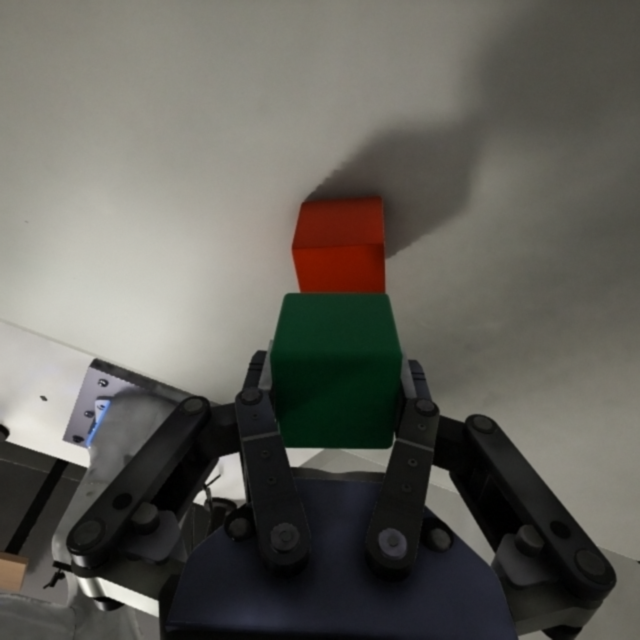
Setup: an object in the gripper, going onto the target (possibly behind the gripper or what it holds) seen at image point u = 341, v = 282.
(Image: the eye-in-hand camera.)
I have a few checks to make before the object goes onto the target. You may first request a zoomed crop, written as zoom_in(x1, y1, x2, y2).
zoom_in(210, 190, 490, 470)
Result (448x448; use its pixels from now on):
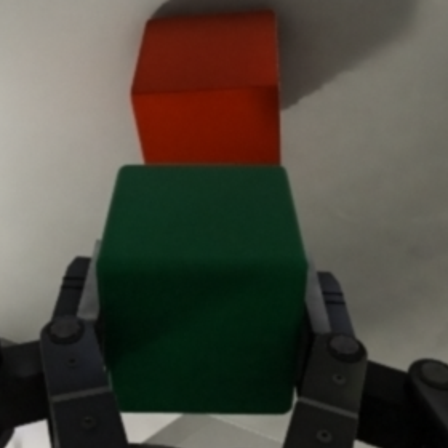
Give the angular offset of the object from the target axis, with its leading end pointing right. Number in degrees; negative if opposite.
-3
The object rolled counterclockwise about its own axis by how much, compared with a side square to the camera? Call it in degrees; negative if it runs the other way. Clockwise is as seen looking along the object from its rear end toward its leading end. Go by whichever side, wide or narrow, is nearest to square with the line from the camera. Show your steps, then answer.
Across its leading end, its midline runs from (123, 233) to (280, 234)
Square to the camera, that would run from (123, 234) to (280, 234)
So it's rolled about 1° clockwise
=> -1
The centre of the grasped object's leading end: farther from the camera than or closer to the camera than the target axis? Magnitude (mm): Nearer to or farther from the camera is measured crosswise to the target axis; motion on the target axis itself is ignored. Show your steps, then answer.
Leading end at (201, 234), target at (209, 147)
Gap along the axis ≈ 38.2 mm
Pushed straight on, it lands at (207, 155)
Its miss has a component of 8.0 px farther from the camera
Scale that way ≈ 2.2 px/mm
Offset = 8.0 / 2.2 = 3.6 mm
=> Farther, 3.6 mm
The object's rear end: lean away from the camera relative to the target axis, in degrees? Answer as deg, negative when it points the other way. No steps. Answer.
-14
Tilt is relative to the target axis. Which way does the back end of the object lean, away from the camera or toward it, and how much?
Toward the camera, 14 degrees.
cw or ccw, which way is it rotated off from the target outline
cw
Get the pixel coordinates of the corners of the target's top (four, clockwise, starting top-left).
(128, 93), (279, 84), (282, 196), (151, 200)
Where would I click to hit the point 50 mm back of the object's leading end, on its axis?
(202, 346)
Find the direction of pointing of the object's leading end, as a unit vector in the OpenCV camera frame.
[0.03, -0.52, 0.86]
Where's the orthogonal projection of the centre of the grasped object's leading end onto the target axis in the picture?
(203, 226)
